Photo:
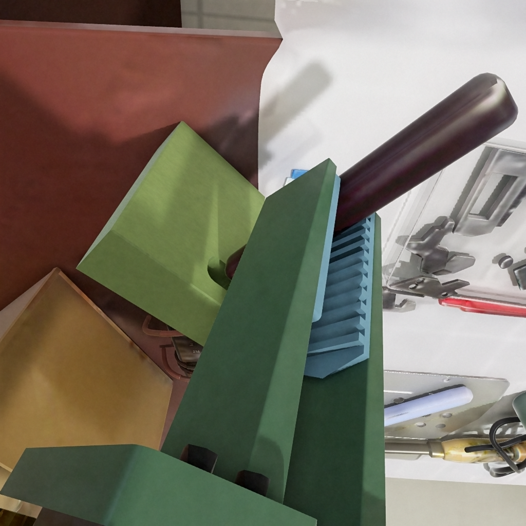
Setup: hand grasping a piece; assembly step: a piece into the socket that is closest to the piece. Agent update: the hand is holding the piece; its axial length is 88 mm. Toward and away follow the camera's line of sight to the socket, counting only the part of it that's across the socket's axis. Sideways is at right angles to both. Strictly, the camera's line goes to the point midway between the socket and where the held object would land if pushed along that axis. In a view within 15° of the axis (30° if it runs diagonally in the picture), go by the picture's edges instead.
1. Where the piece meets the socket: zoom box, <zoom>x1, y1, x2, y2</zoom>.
<zoom>200, 230, 300, 330</zoom>
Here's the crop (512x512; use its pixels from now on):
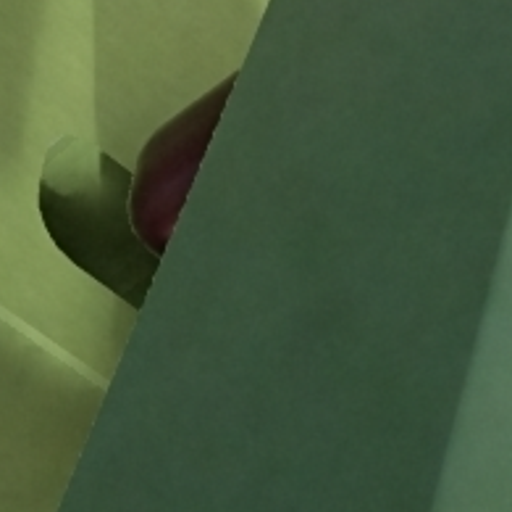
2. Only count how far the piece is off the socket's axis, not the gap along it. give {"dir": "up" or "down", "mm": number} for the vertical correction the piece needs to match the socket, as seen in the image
{"dir": "up", "mm": 3}
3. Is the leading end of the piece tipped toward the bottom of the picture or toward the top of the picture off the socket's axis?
Up
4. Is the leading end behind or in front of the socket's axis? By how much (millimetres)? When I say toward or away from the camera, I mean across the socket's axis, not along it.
4 mm behind
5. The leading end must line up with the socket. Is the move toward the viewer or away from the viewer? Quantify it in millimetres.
4 mm toward
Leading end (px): (180, 241)
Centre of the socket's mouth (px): (125, 232)
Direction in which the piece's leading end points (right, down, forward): [-0.73, 0.49, 0.48]
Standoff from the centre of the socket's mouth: 1 mm
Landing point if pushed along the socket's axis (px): (173, 246)
